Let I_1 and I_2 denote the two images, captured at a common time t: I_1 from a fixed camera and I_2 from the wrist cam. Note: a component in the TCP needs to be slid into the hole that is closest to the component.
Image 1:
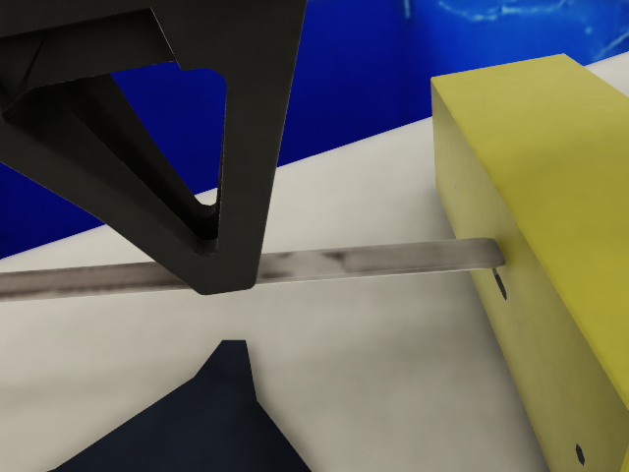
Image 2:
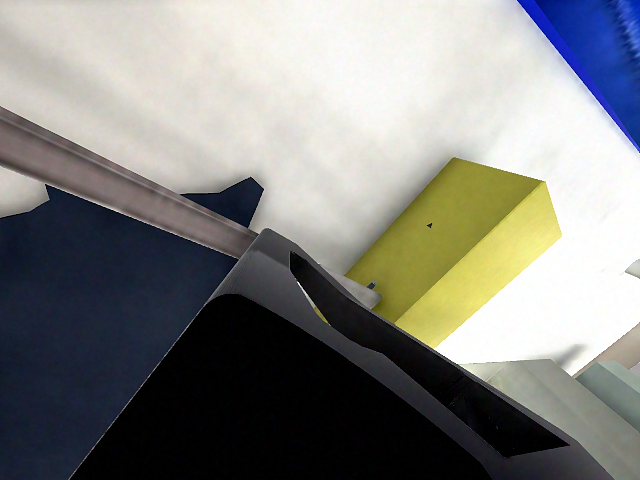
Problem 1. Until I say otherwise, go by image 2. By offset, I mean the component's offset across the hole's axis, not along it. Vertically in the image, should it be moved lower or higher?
Higher

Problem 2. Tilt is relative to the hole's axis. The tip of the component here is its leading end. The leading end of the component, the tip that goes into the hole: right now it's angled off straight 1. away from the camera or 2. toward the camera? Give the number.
1

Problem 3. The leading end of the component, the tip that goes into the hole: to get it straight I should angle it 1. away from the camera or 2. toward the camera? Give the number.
2

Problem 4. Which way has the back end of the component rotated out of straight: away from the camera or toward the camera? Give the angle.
Toward the camera, 5°

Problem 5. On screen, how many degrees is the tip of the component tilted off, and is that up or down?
2°, up

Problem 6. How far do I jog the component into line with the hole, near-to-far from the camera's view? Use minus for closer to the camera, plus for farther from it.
+9 mm
